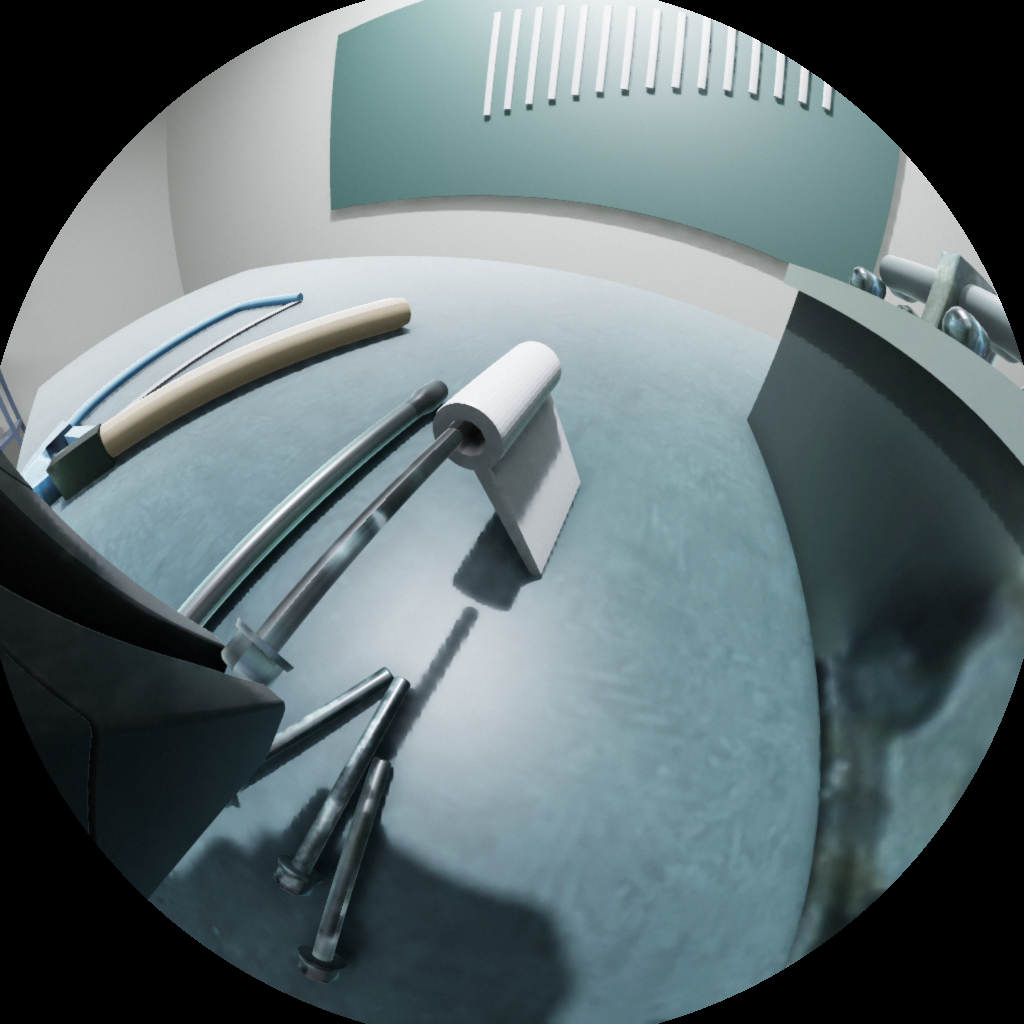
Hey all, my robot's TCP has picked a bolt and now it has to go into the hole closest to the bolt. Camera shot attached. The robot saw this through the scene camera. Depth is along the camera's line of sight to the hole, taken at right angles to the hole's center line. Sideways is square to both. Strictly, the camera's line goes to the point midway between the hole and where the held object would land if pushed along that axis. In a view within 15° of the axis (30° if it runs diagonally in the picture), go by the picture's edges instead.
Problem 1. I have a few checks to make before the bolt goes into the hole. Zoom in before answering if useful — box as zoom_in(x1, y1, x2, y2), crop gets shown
zoom_in(340, 380, 520, 560)
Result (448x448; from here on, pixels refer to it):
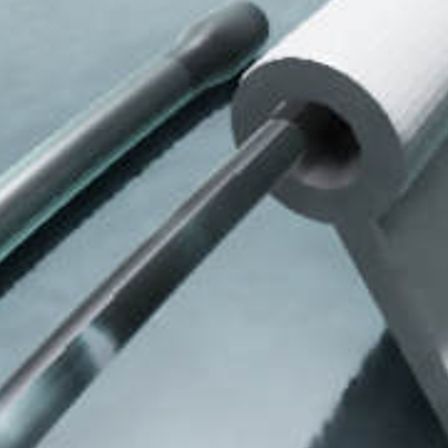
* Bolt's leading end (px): (288, 137)
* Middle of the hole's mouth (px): (313, 145)
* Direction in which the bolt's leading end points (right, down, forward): [0.41, -0.64, 0.65]
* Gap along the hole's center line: 4.0 mm
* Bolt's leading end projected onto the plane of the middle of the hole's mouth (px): (310, 115)
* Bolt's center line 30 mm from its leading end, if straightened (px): (69, 375)

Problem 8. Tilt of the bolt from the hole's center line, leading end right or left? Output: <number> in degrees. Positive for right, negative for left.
1

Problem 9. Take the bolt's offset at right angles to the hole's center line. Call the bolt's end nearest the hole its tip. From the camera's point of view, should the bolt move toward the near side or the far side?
Toward the far side.

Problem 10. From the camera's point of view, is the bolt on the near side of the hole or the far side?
The near side.
